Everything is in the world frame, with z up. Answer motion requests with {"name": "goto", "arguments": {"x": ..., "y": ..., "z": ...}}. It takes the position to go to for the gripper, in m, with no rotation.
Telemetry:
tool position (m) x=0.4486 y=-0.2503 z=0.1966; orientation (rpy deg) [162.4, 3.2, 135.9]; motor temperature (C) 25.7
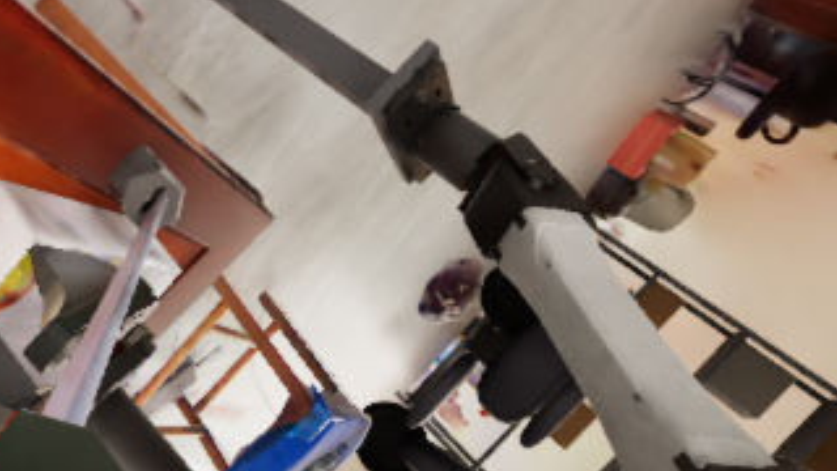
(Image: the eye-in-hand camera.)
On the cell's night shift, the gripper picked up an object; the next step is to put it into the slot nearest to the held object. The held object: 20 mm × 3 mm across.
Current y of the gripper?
-0.2503 m
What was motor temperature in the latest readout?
25.7 C
